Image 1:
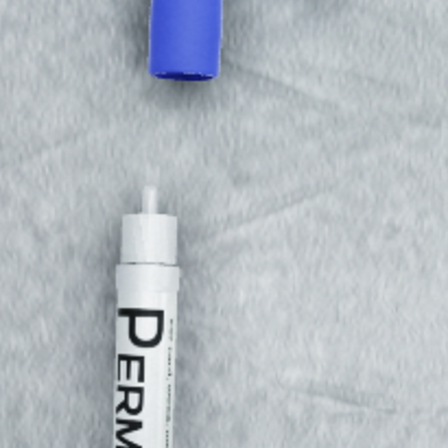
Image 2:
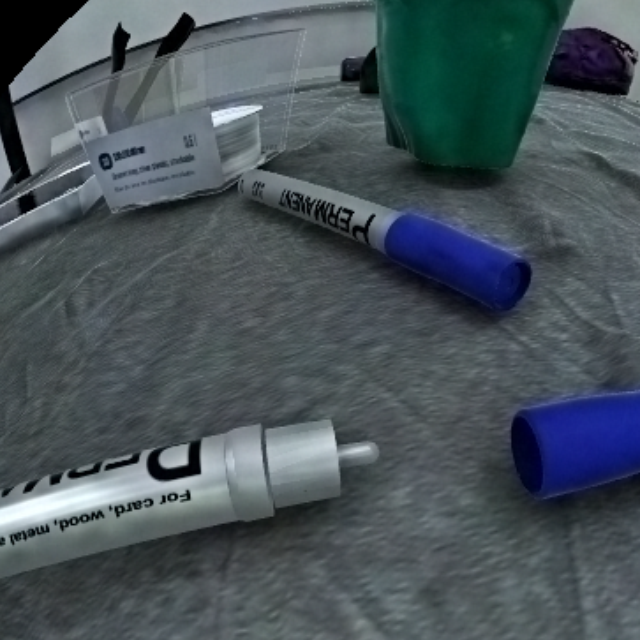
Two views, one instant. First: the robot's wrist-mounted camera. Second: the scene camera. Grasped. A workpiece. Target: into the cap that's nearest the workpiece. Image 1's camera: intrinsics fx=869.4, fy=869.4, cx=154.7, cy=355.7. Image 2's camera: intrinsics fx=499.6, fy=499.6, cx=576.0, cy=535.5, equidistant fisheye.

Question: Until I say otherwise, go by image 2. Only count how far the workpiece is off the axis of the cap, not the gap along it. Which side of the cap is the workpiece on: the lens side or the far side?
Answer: the far side

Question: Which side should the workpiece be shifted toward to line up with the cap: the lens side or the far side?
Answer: the lens side

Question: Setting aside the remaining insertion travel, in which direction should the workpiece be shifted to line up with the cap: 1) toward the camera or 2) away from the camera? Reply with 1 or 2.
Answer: 1

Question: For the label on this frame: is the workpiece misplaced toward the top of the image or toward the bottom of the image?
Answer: Top

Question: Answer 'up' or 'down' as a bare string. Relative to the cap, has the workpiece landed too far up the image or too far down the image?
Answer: up

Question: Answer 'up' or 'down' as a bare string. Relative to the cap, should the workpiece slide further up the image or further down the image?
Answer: down

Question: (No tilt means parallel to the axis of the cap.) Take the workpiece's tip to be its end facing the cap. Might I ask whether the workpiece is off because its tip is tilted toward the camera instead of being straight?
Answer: No

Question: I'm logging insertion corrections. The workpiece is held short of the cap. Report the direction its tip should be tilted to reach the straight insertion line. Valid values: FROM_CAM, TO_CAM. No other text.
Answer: TO_CAM

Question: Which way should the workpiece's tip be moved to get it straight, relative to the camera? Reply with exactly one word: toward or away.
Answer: toward

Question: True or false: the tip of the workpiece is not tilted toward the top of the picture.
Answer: True

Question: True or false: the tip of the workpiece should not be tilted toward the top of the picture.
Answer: False

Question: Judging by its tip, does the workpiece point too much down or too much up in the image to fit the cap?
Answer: down
